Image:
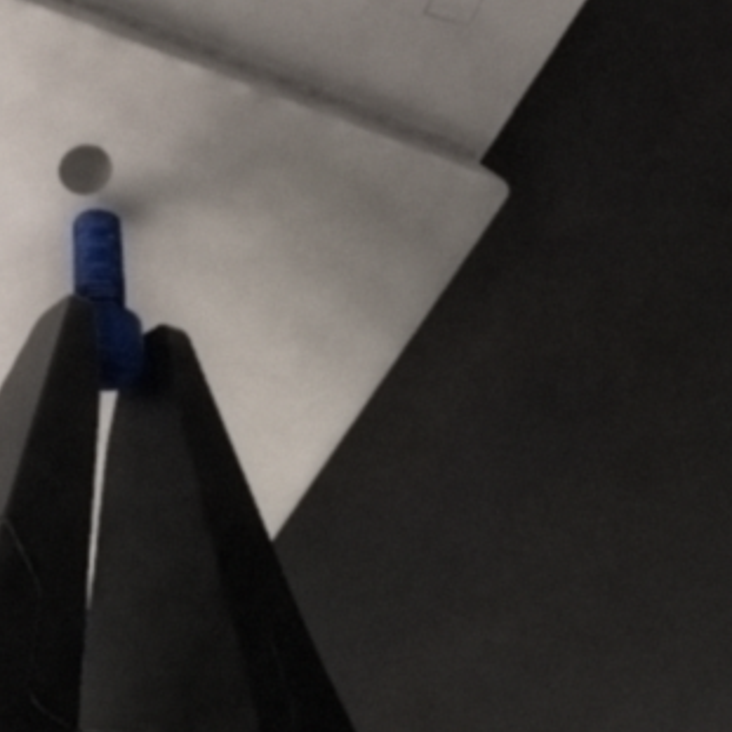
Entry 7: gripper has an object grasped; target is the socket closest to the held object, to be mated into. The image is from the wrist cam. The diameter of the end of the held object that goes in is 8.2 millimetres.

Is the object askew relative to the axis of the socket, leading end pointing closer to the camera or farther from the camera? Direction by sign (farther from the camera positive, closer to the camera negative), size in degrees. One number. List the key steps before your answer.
If it were straight, the object would be seen about 29° from end-on
It's seen about 50° from end-on
Its rear end leans 50 - 29 = 21° farther from the camera, so its leading end points closer to the camera
Answer: -21
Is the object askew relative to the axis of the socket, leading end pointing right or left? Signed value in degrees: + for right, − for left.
10
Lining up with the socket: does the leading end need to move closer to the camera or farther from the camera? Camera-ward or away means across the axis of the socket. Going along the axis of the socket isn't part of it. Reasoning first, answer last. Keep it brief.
Leading end at [96, 222], socket at [86, 170]
Gap along the axis ≈ 2.6 mm
Pushed straight in, it lands at [94, 215]
Its miss has a component of 46.0 px farther from the camera
Scale that way ≈ 5.23 px/mm
Offset = 46.0 / 5.23 = 8.8 mm
Answer: Closer
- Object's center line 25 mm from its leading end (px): [101, 351]
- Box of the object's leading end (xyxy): [72, 207, 120, 237]
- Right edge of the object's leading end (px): [120, 219]
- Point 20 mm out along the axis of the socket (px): [101, 225]
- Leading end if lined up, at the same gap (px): [87, 176]
